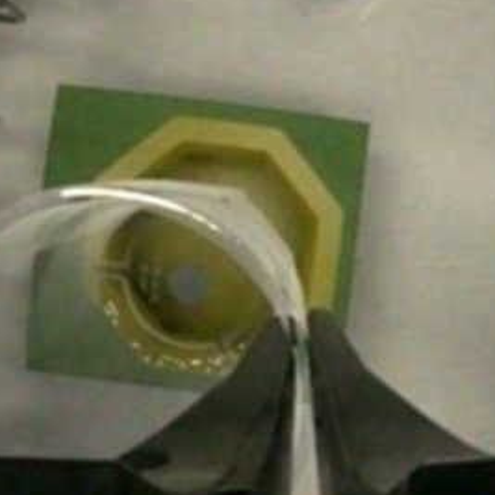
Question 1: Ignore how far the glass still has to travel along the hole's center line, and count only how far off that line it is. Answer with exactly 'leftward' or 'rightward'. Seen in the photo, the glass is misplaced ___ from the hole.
leftward
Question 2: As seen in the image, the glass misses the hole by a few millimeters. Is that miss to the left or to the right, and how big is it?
To the left, 6 mm
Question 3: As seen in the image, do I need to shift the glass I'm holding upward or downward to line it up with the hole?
upward
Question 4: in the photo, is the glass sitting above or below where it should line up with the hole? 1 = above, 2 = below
2
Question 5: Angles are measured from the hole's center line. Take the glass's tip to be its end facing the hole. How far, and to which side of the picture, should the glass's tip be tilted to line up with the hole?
8.6° to the left
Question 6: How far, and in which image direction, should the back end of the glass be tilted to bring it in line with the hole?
8.6° to the right
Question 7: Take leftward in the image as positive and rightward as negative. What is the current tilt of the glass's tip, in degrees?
-8.6°
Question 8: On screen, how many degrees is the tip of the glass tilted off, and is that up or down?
11.7°, up
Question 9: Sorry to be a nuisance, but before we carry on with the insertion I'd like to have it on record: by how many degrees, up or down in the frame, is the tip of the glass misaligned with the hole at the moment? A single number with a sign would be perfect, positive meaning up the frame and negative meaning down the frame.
+11.7°
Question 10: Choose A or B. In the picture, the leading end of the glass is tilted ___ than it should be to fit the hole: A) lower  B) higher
B
